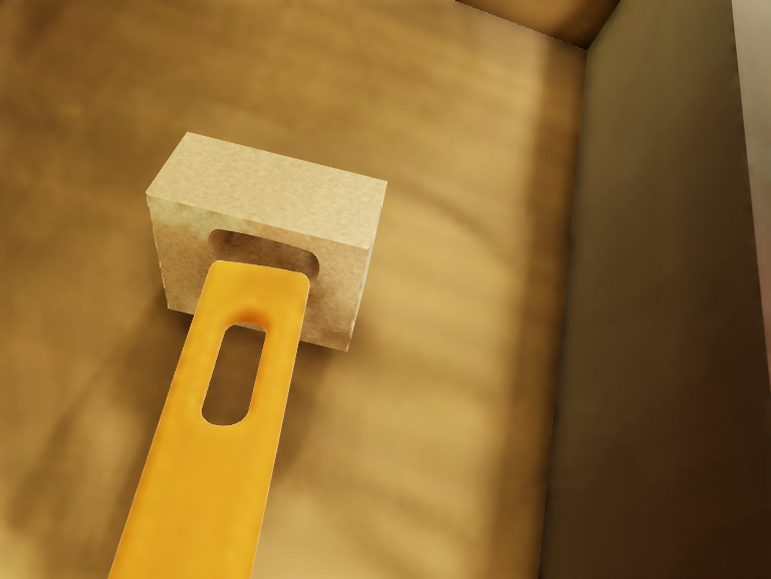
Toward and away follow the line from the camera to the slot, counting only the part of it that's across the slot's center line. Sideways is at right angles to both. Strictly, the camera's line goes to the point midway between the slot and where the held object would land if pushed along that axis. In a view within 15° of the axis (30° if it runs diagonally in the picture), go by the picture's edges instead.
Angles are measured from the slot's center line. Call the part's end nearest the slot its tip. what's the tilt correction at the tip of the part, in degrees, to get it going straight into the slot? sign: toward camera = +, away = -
+6°
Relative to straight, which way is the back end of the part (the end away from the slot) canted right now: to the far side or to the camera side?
Camera side
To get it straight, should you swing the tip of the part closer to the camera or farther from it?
closer
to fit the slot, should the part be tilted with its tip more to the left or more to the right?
right
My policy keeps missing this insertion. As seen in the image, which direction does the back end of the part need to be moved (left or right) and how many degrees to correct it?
Left, 6 degrees
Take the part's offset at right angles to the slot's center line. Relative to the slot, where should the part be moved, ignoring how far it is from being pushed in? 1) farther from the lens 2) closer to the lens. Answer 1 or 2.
1
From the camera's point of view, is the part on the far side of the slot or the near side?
The near side
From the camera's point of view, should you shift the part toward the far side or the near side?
The far side
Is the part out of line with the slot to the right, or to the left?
right
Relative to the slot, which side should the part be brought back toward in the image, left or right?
Left
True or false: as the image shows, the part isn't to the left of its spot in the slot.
True
